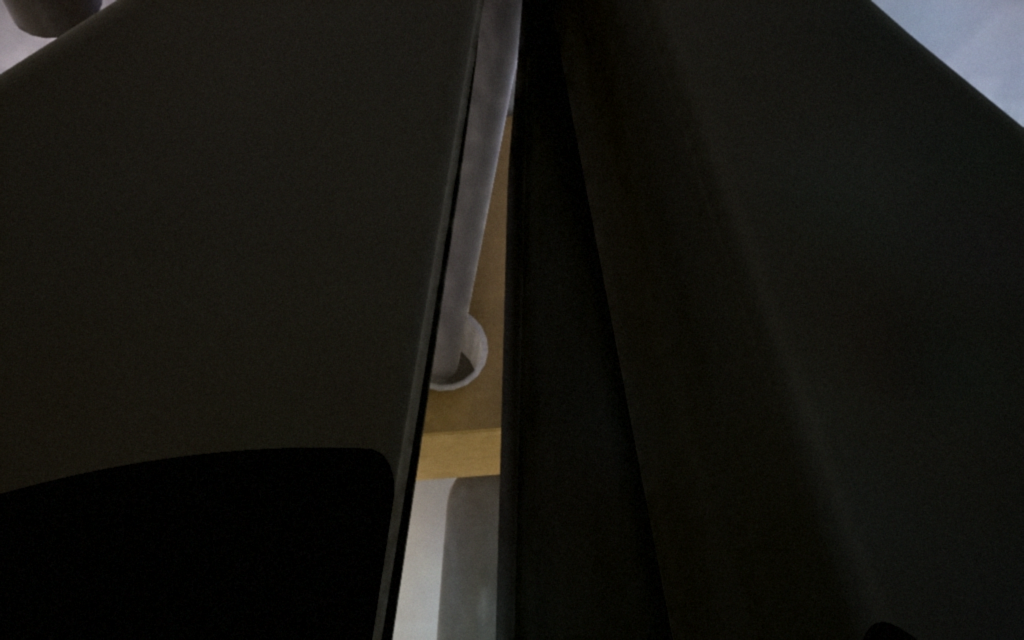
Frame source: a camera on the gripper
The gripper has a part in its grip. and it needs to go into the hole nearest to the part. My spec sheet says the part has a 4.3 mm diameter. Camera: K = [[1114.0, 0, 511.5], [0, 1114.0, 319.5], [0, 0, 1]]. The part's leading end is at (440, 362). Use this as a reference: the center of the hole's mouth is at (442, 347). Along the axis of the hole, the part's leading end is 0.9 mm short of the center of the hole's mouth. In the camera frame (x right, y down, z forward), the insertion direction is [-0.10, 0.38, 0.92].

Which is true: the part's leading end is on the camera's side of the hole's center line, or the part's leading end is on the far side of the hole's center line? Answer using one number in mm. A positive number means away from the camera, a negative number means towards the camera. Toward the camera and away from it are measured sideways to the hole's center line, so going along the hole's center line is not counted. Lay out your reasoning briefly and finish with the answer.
Leading end at (440, 362), hole at (442, 347)
Gap along the axis ≈ 0.9 mm
Pushed straight in, it lands at (440, 365)
Its miss has a component of 17.6 px towards the camera
Scale that way ≈ 7.54 px/mm
Offset = 17.6 / 7.54 = 2.3 mm
=> -2.3
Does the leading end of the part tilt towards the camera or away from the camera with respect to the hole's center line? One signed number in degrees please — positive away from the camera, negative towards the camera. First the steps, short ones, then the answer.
If it were straight, the part would be seen about 20° from end-on
It's seen about 22° from end-on
Its tail end leans 22 - 20 = 2° away from the camera, so its leading end points towards the camera
=> -2
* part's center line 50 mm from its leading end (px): (474, 140)
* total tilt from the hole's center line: 2 degrees
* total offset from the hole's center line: 2.3 mm
